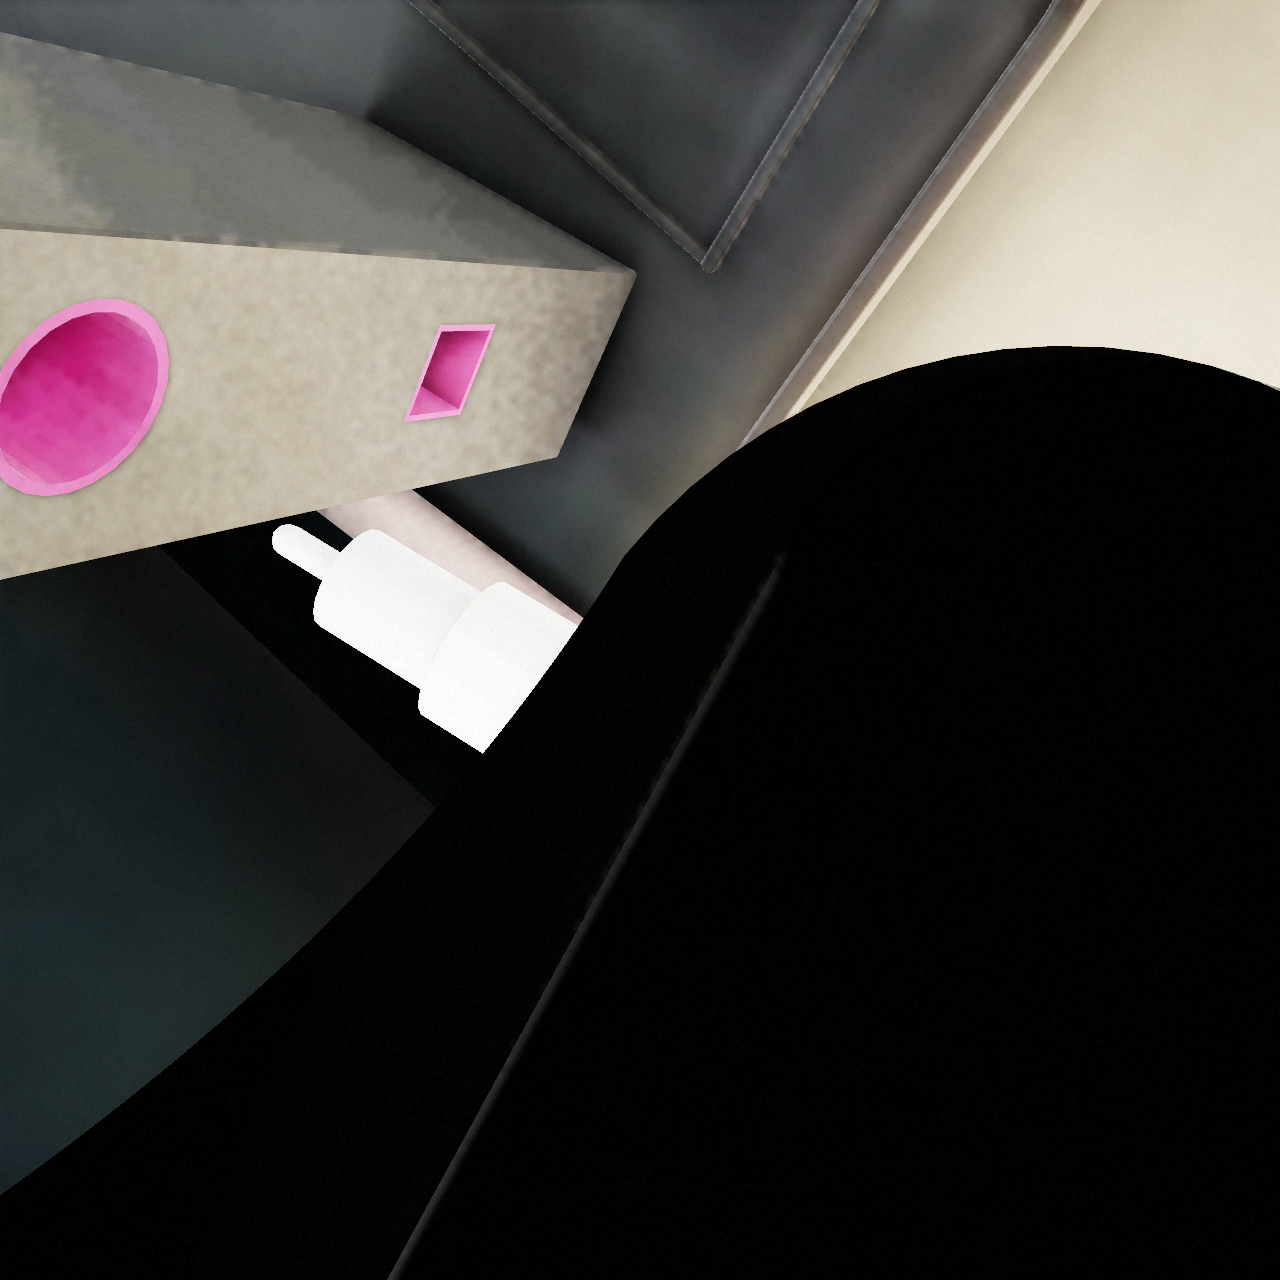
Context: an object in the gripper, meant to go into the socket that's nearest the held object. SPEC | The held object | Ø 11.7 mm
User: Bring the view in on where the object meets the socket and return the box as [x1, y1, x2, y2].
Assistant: [0, 130, 760, 890]
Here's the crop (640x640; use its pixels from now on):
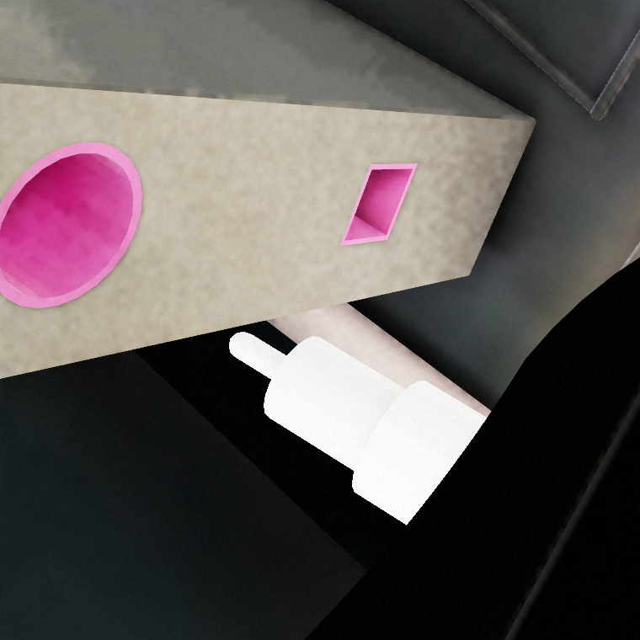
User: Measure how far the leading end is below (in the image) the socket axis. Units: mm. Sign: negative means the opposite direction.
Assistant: 0.0
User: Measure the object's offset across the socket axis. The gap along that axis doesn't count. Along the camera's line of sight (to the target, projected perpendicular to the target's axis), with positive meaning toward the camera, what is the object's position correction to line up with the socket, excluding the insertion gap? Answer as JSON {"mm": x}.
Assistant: {"mm": 4.4}
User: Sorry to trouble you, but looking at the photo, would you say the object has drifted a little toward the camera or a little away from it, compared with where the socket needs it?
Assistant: away
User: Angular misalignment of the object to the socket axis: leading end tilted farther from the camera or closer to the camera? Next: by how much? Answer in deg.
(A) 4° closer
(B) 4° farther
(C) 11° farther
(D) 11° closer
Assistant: A
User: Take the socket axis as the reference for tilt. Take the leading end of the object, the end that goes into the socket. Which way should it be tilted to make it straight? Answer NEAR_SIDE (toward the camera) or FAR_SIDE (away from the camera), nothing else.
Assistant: FAR_SIDE
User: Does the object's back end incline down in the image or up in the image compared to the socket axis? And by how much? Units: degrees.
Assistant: up, 3°
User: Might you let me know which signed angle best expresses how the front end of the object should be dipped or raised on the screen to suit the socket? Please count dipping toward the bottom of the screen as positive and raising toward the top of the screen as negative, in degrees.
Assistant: -3°
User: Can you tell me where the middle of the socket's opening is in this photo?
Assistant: (69, 227)
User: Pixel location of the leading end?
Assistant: (232, 339)
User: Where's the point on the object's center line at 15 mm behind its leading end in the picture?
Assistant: (364, 420)
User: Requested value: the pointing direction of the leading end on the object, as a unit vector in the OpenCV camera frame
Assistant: [-0.85, -0.51, 0.16]
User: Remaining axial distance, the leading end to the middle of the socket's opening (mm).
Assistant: 17.7 mm
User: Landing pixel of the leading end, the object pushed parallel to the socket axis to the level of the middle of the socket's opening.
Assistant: (95, 245)
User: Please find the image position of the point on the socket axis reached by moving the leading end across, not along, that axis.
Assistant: (210, 324)
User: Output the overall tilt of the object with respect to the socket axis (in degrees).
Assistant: 5°
